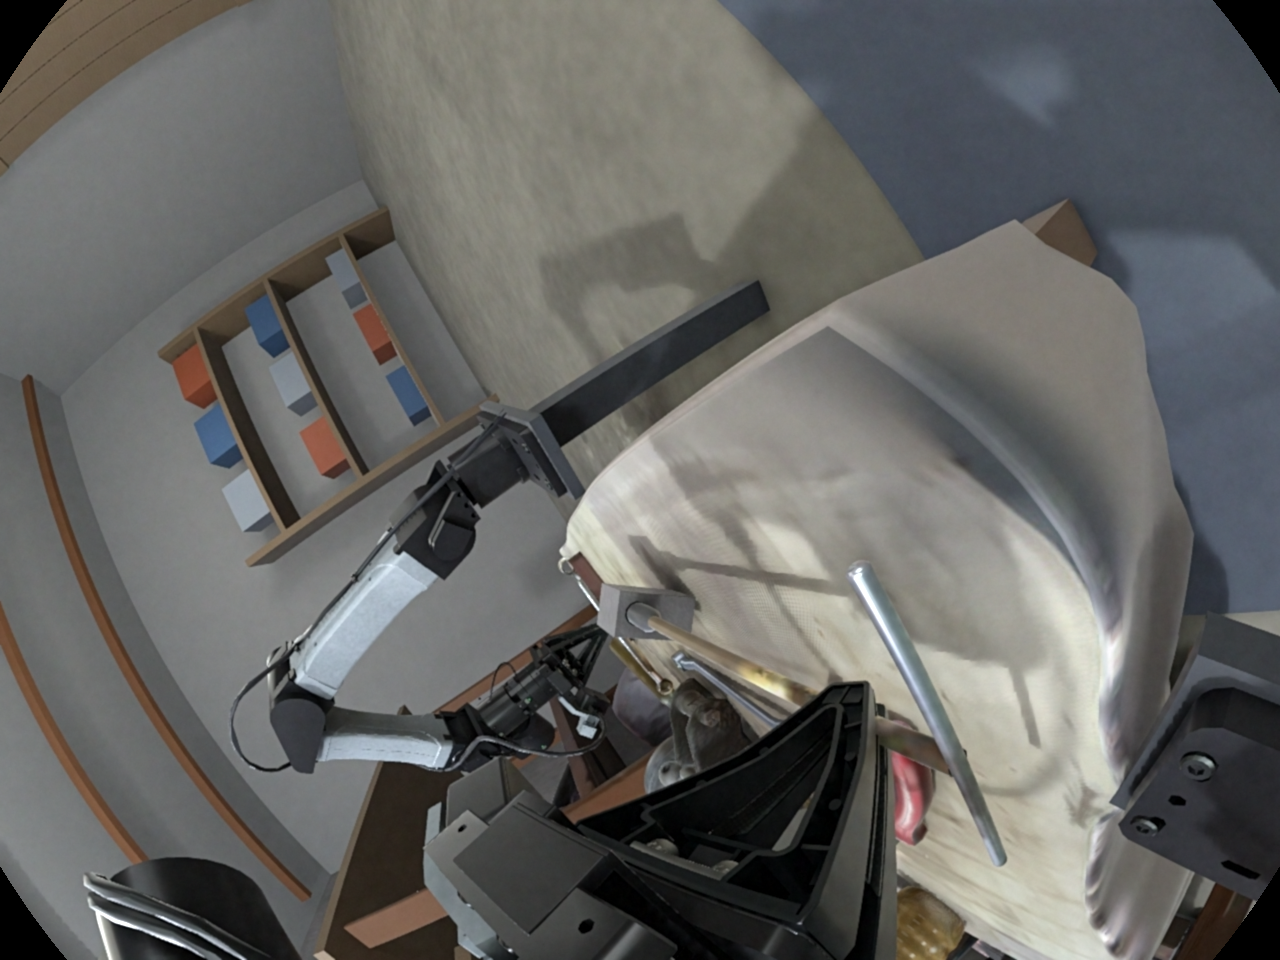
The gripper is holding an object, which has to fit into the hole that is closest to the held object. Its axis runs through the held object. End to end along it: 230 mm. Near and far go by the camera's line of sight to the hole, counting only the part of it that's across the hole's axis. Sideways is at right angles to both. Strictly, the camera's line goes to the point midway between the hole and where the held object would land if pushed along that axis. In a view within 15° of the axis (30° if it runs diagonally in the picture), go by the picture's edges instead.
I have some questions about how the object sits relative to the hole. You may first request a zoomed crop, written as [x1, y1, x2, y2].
[570, 550, 670, 650]
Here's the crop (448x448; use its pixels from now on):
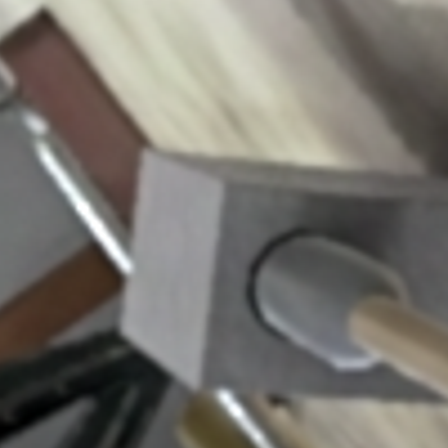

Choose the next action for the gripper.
It's lined up and straight, so slide it straight in.
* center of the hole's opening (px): [302, 285]
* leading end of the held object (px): [304, 285]
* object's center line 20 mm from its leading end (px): [353, 311]
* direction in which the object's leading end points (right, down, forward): [-0.31, 0.08, 0.95]
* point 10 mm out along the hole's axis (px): [325, 297]
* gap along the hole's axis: 1.3 mm
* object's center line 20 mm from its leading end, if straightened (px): [352, 310]
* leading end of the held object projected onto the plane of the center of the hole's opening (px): [302, 284]
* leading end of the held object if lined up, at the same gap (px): [305, 287]
